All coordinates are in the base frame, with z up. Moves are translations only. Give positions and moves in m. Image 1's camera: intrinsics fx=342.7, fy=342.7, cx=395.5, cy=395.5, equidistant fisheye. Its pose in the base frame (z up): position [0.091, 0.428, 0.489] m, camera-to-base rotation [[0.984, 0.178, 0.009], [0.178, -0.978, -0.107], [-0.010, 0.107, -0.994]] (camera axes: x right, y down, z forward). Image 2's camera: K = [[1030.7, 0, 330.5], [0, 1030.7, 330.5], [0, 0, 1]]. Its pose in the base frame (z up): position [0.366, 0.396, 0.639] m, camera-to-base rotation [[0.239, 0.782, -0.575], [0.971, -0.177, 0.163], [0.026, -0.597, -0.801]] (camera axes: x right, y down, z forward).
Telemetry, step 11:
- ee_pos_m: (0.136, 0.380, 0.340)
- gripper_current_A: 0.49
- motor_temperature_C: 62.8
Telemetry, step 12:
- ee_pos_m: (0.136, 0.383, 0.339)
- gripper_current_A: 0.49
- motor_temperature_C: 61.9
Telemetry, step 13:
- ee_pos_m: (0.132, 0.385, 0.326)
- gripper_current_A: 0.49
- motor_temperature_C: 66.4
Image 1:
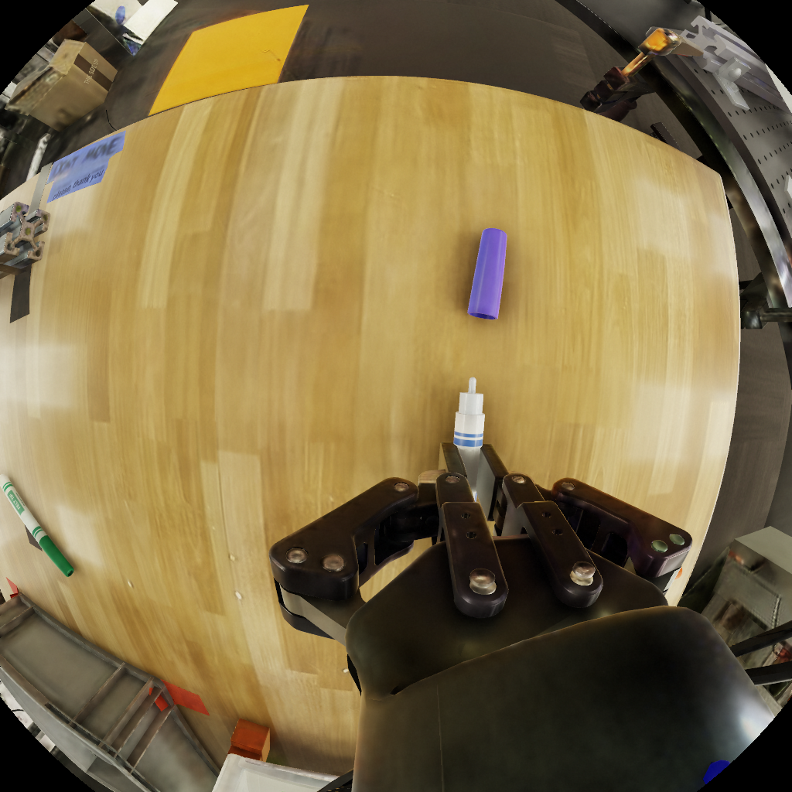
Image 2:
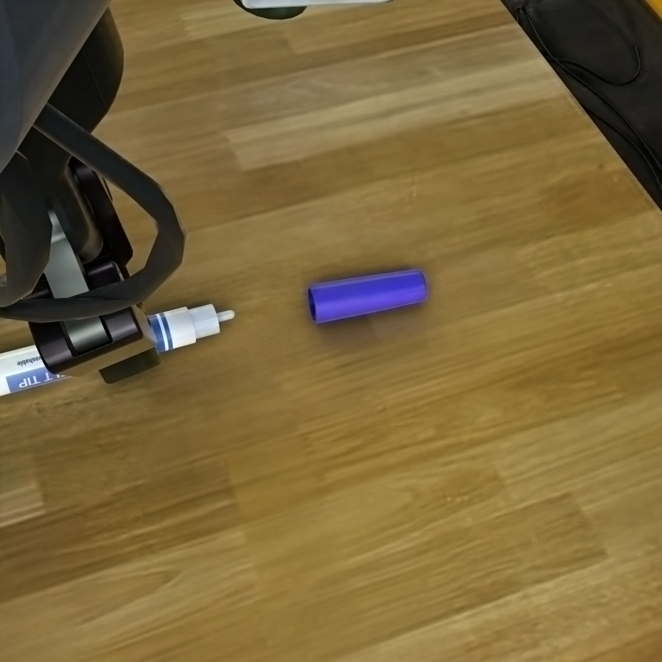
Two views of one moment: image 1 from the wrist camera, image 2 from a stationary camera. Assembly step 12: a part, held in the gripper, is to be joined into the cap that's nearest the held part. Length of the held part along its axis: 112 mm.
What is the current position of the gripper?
(0.132, 0.385, 0.326)
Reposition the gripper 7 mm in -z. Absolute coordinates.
(0.132, 0.385, 0.319)
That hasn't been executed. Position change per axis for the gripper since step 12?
(-0.004, 0.002, -0.013)
